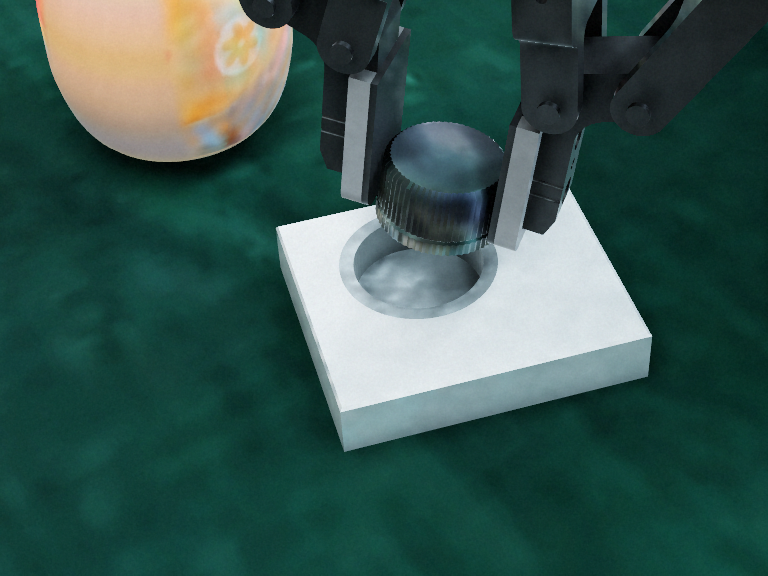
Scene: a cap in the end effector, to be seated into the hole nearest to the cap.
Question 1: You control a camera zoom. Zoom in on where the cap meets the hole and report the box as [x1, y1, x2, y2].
[250, 110, 590, 450]
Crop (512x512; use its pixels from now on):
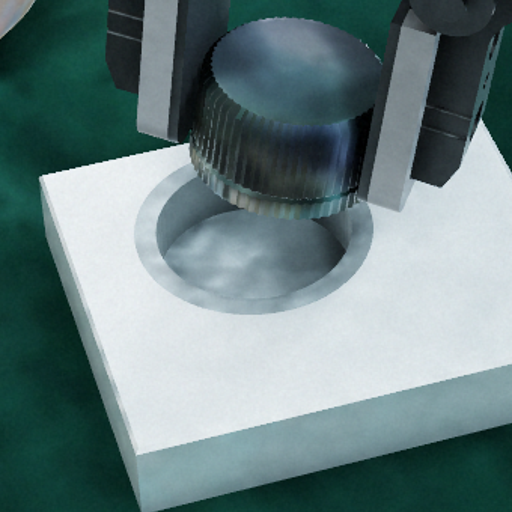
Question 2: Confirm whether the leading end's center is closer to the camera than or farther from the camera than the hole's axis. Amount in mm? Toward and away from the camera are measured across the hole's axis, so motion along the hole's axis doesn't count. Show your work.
Leading end at (284, 156), hole at (253, 228)
Gap along the axis ≈ 9.8 mm
Pushed straight in, it lands at (285, 202)
Its miss has a component of 25.3 px farther from the camera
Scale that way ≈ 4.37 px/mm
Offset = 25.3 / 4.37 = 5.8 mm
Final answer: 5.8 mm farther
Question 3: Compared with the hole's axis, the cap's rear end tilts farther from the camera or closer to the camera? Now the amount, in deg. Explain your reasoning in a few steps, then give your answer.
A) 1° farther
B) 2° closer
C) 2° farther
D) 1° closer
Leading end at (284, 156)
10 mm back along its center line: (292, 106)
If it were straight, that would be at (282, 107)
The difference has a component of 1.9 px farther from the camera
At about 4.31 px/mm, that's 1.9 / 4.31 = 0.4 mm
Its rear end leans asin(0.4 / 10) = 2° that way, so its leading end points closer to the camera
Final answer: C
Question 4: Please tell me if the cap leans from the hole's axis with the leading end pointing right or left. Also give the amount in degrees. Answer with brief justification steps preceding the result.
Leading end at (284, 156)
10 mm back along its center line: (292, 106)
If it were straight, that would be at (282, 107)
The difference has a component of 9.6 px right
At about 6.54 px/mm, that's 9.6 / 6.54 = 1.5 mm
Its rear end leans asin(1.5 / 10) = 9° that way, so its leading end points left
Final answer: 9° left
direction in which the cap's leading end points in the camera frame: [-0.10, 0.74, 0.67]
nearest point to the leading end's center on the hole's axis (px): (251, 182)
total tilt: 9°
